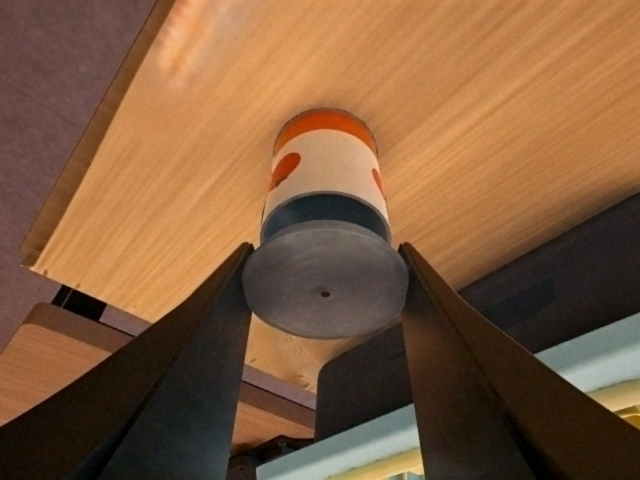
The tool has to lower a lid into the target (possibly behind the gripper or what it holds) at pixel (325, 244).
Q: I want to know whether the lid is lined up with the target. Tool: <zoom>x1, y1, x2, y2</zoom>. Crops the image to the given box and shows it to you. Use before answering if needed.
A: <zoom>210, 70, 460, 320</zoom>
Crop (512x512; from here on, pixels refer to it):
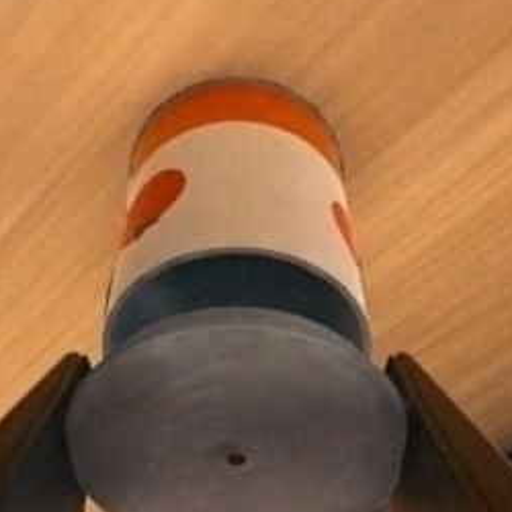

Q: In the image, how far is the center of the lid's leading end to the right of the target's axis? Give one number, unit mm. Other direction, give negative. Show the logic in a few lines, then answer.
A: Leading end at [236, 418], target at [236, 356]
Gap along the axis ≈ 20.5 mm
Pushed straight in, it lands at [236, 322]
Its miss has a component of 0.1 px to the right
Scale that way ≈ 6.17 px/mm
Offset = 0.1 / 6.17 = 0.0 mm
So: 0.0

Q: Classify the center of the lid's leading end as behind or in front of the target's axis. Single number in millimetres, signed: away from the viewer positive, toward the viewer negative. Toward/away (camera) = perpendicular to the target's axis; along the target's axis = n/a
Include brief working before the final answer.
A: Leading end at [236, 418], target at [236, 356]
Gap along the axis ≈ 20.5 mm
Pushed straight in, it lands at [236, 322]
Its miss has a component of 34.5 px toward the viewer
Scale that way ≈ 4.57 px/mm
Offset = 34.5 / 4.57 = 7.5 mm
So: -7.5
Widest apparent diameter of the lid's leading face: 297 px
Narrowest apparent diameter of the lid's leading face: 201 px
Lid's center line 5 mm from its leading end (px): [236, 445]
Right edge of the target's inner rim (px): [364, 356]
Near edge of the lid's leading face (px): [236, 304]
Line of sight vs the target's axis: 43 degrees
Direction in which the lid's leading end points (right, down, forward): [0.02, -0.68, 0.73]
